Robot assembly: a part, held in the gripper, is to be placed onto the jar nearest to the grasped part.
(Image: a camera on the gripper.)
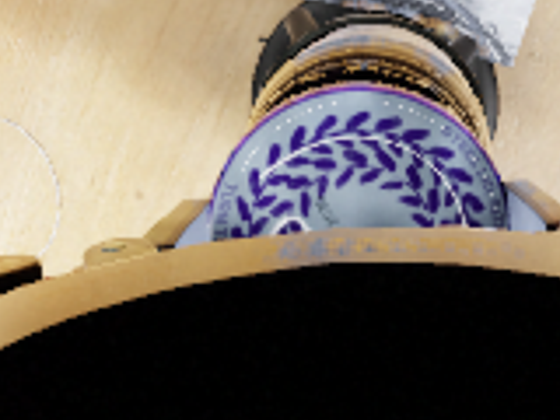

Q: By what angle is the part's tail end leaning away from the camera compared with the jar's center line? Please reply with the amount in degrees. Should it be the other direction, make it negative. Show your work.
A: If it were straight, the part would be seen about 21° from end-on
It's seen about 11° from end-on
Its tail end leans 21 - 11 = 10° toward the camera, so its leading end points away from the camera
Final answer: -10
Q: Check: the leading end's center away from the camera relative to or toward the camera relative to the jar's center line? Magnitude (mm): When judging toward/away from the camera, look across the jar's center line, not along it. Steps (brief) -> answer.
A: Leading end at (359, 236), jar at (359, 194)
Gap along the axis ≈ 15.4 mm
Pushed straight on, it lands at (362, 213)
Its miss has a component of 18.0 px away from the camera
Scale that way ≈ 4.01 px/mm
Offset = 18.0 / 4.01 = 4.5 mm
Final answer: Away, 4.5 mm
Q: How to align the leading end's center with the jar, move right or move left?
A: Left
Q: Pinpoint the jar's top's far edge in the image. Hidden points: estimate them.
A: (339, 307)
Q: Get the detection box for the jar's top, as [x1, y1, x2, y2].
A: [237, 70, 484, 307]
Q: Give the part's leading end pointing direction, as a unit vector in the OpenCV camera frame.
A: [-0.07, -0.16, 0.98]
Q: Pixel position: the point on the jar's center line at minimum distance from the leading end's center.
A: (355, 215)
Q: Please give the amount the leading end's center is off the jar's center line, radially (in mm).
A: 4.8 mm
